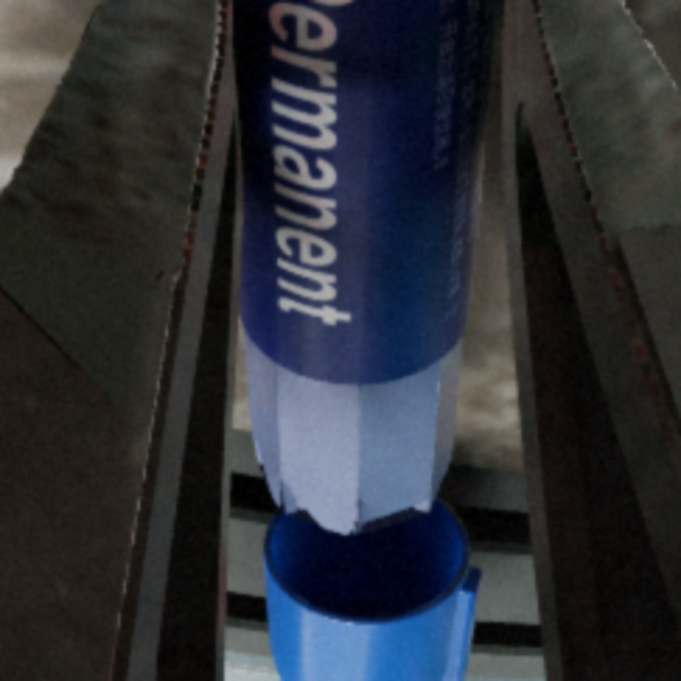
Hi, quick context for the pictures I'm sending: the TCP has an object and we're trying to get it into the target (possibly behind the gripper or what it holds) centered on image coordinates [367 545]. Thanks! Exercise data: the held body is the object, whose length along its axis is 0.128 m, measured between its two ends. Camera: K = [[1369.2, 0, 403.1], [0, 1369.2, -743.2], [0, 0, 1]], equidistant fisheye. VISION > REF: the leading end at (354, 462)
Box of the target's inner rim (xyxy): [271, 480, 461, 616]
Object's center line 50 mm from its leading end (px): (358, 123)
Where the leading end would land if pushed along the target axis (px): (351, 533)
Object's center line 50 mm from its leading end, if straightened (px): (366, 100)
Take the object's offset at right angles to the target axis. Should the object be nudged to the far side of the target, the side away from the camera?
No
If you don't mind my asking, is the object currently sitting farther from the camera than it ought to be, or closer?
farther
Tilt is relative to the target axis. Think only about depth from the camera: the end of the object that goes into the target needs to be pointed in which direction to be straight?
Toward the camera
